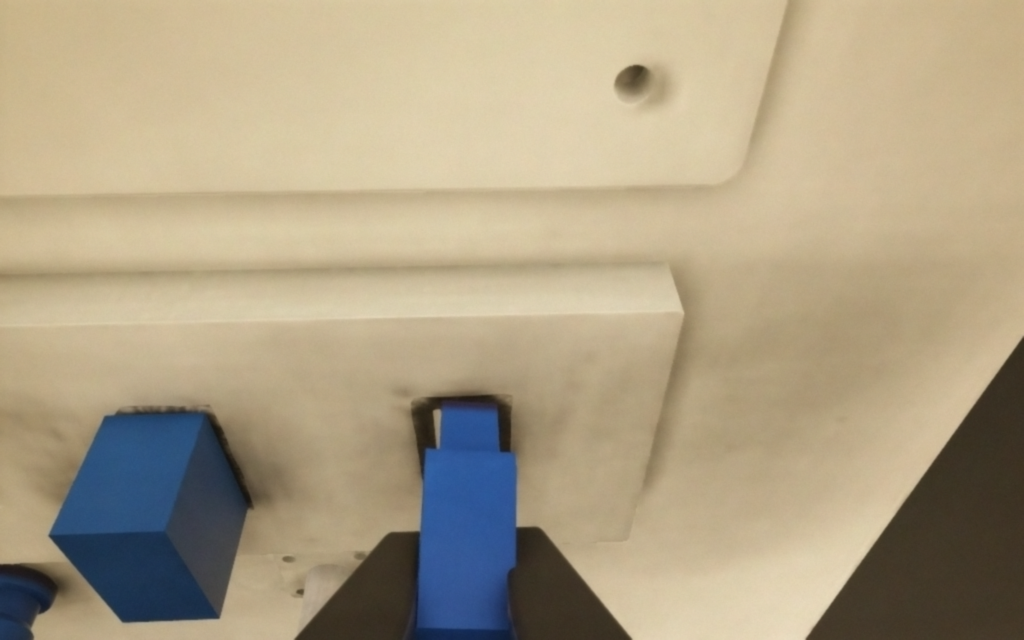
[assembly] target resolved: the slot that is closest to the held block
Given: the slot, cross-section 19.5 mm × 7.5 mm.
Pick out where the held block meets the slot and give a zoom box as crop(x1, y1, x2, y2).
crop(270, 230, 680, 640)
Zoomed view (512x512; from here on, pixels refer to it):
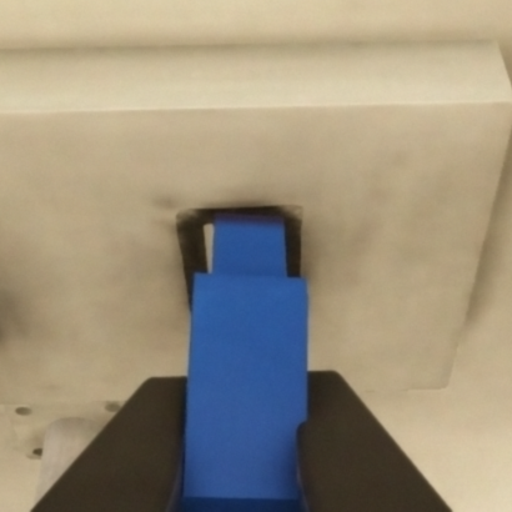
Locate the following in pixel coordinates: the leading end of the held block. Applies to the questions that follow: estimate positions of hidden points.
(241, 288)
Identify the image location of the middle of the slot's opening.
(243, 281)
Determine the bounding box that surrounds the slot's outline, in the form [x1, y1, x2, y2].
[201, 221, 279, 333]
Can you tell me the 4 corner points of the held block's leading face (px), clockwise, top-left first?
(214, 212), (283, 216), (265, 356), (204, 353)
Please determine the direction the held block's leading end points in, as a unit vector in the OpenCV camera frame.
[-0.05, -0.52, 0.85]
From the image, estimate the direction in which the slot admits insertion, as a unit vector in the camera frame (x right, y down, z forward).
[-0.05, -0.69, 0.72]
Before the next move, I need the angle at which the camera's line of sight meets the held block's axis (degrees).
42.7°
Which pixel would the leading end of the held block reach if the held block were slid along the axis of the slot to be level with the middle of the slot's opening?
(242, 254)
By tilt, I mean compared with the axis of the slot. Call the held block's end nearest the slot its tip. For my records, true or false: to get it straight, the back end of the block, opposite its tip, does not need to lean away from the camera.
False
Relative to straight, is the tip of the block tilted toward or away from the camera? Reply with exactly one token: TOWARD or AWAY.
AWAY
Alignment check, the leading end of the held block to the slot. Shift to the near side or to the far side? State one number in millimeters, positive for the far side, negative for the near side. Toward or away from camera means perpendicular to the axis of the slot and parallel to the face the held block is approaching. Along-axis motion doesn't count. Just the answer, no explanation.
4.7
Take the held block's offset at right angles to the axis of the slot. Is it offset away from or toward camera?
Toward
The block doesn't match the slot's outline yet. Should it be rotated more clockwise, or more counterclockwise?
It should be rotated more counterclockwise.
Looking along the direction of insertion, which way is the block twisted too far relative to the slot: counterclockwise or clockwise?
clockwise
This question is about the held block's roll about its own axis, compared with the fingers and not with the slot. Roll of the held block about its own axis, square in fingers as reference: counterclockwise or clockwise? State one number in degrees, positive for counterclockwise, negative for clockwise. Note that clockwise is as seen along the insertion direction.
-6.1
